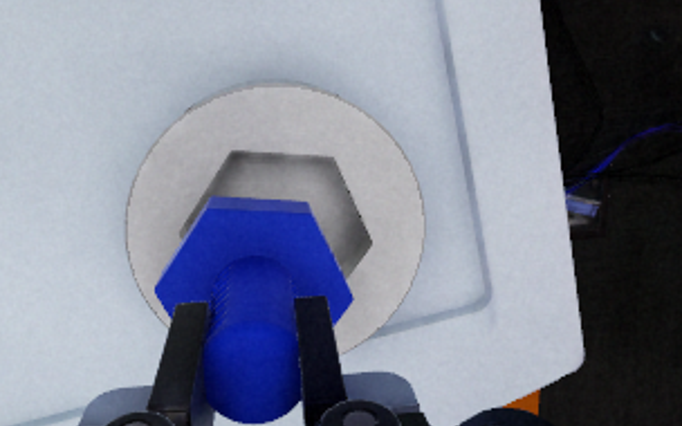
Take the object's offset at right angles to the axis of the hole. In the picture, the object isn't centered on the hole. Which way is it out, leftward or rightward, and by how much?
Leftward, 6.8 mm
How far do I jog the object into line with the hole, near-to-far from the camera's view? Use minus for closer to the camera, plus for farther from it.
-7.1 mm
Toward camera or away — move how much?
7.1 mm toward the camera.
